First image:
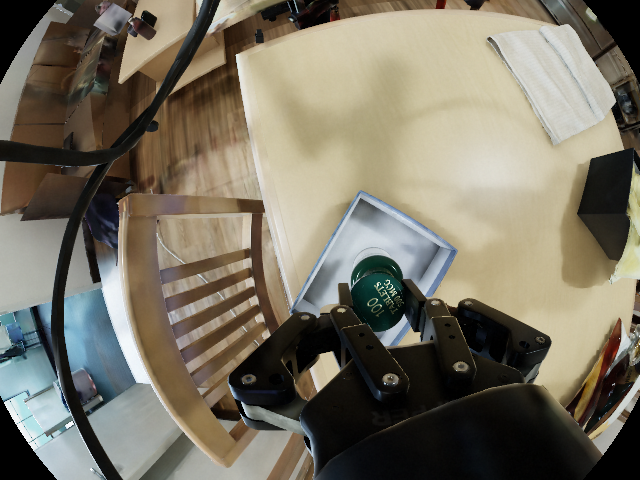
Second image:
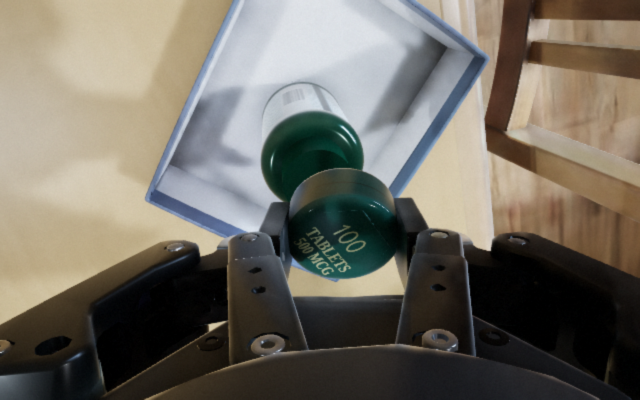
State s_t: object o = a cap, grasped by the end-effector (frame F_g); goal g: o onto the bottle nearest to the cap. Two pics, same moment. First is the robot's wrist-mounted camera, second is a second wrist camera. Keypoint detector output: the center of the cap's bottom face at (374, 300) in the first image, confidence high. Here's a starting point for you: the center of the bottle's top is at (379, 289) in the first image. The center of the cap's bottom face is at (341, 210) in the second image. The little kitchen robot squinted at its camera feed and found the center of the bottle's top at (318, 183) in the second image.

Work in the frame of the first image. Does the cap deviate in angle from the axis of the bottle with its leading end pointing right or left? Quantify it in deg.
Left, 9°
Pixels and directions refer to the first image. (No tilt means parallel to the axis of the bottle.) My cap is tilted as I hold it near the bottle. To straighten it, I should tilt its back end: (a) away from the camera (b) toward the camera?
a
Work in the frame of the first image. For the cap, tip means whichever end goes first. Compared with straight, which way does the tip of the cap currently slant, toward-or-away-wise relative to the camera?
Away from the camera
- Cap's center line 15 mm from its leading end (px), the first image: (377, 302)
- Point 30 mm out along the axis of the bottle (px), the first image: (382, 299)
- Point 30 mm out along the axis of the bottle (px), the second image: (326, 214)
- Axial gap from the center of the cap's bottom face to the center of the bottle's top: 29 mm
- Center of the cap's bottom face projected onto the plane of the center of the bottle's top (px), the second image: (331, 180)
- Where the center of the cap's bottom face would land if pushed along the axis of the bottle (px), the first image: (372, 290)
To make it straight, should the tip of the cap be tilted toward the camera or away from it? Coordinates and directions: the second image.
The tip should be tilted 11° away from the camera.
